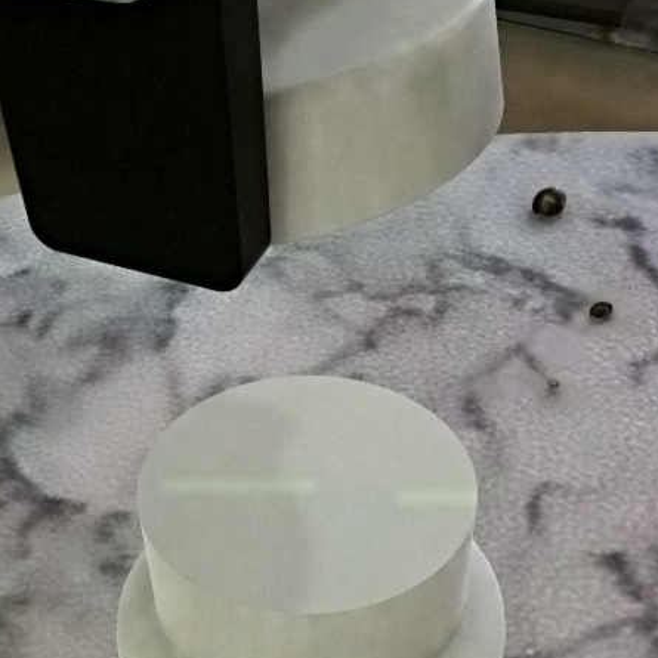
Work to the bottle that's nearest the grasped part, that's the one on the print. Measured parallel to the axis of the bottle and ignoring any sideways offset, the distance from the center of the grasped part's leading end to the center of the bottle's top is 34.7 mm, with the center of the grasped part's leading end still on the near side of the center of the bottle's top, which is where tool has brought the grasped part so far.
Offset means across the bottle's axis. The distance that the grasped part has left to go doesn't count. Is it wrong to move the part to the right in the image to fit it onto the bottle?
No

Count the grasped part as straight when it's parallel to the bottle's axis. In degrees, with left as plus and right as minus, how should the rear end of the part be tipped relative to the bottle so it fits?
-9°

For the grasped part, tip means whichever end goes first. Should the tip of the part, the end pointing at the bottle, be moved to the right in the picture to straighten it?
No

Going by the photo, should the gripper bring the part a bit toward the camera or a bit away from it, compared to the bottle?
A bit toward the camera, 16.2 mm.

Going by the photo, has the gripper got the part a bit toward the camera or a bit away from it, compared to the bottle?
A bit away from the camera, 16.2 mm.

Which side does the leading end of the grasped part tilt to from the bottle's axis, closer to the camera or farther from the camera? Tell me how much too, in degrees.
closer, 4 degrees

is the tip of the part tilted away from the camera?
no
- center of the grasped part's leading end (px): (281, 138)
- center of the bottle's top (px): (308, 482)
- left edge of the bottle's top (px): (135, 487)
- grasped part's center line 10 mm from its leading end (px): (261, 40)
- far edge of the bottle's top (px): (304, 373)
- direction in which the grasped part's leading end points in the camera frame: [0.15, 0.69, 0.71]
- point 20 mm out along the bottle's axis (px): (304, 345)
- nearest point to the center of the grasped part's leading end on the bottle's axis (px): (301, 221)
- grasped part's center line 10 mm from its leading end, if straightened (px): (277, 42)
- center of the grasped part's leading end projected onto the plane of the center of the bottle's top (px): (291, 395)
